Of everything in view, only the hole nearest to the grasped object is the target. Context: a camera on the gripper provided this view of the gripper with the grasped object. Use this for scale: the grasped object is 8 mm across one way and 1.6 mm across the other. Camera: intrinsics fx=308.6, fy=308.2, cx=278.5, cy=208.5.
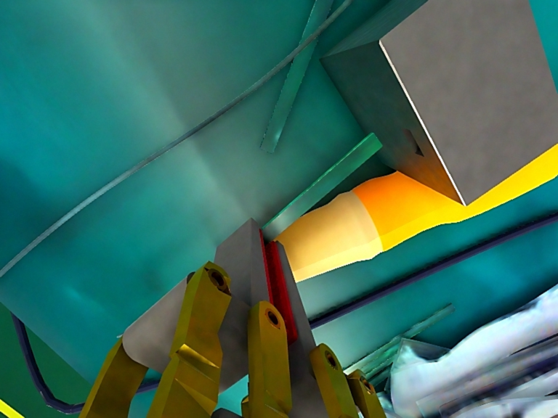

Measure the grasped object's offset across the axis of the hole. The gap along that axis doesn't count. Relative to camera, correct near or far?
Near
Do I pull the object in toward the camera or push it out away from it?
Pull it in toward the camera, 7.0 mm.
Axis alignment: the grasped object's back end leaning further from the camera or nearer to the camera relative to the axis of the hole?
further
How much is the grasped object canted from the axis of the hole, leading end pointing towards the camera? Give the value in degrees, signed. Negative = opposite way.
+4
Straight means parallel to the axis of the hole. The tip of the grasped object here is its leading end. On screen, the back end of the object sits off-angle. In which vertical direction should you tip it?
Up
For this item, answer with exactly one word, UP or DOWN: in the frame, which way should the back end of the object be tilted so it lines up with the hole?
UP
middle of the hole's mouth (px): (412, 142)
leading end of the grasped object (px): (377, 138)
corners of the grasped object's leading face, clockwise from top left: (371, 131), (373, 132), (383, 146), (381, 145)
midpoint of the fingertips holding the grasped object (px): (250, 250)
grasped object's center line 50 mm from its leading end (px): (290, 214)
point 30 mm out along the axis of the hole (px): (350, 187)
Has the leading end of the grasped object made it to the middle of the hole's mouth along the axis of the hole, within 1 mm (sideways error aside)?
no
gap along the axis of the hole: 8.0 mm
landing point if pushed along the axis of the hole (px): (393, 126)
